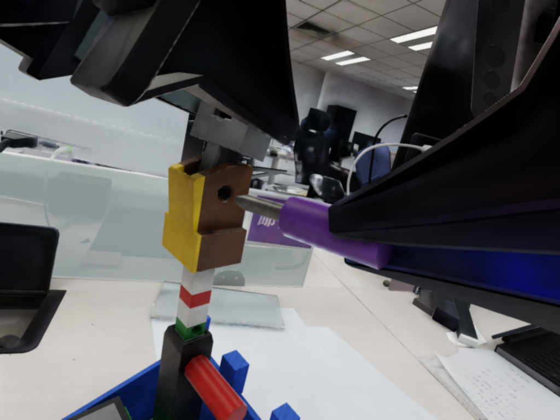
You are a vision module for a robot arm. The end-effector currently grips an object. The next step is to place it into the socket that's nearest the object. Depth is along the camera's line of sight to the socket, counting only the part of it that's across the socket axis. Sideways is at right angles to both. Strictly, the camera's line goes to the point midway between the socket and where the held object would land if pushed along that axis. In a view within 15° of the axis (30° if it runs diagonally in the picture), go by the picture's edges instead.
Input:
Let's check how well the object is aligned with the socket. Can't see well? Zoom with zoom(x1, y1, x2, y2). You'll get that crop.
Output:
zoom(190, 170, 290, 270)
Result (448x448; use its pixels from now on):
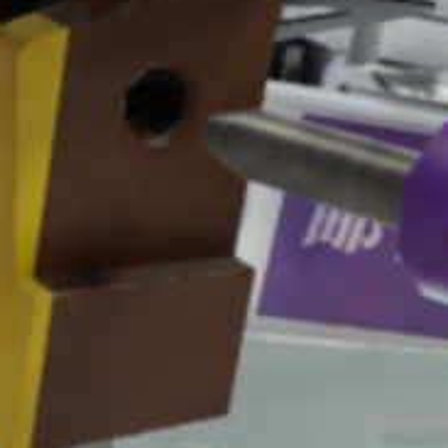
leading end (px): (213, 131)
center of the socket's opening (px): (159, 105)
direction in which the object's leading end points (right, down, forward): [-0.76, -0.23, 0.60]
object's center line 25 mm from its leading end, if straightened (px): (385, 222)
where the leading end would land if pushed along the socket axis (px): (155, 100)
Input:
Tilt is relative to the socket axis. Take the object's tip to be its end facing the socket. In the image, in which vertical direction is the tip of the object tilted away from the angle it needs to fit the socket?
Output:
Down
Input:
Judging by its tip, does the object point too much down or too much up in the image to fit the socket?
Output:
down
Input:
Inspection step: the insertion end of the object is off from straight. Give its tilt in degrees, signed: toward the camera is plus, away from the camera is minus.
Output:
3°
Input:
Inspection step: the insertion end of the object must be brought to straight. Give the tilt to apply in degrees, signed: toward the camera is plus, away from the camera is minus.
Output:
-3°
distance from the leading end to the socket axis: 1 mm
